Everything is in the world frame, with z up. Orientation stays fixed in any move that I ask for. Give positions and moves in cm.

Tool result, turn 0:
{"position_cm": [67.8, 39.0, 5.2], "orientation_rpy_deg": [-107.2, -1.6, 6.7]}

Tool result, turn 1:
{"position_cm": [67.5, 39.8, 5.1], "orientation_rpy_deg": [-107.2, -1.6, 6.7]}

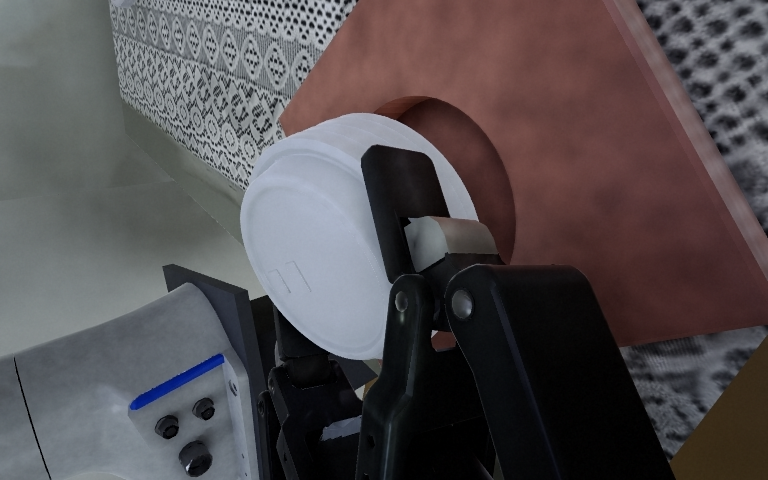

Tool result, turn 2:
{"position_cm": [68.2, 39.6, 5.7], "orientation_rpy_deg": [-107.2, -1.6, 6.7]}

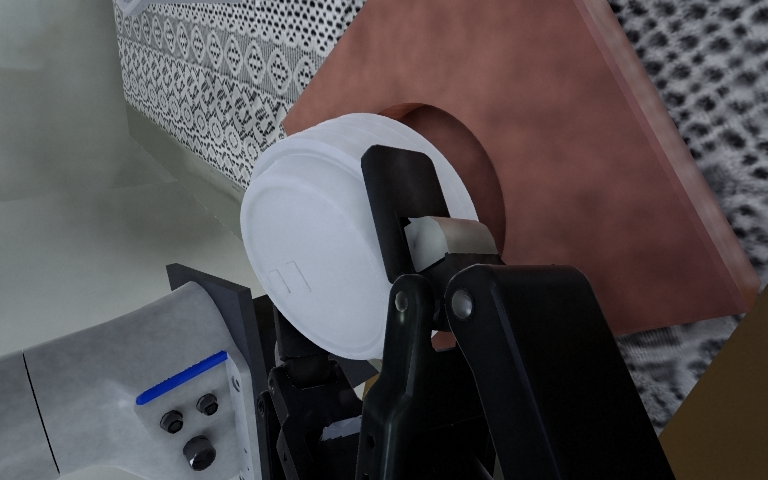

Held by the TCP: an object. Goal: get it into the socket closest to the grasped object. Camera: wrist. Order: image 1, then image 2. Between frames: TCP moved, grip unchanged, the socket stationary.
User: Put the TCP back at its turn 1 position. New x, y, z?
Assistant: [67.5, 39.8, 5.1]
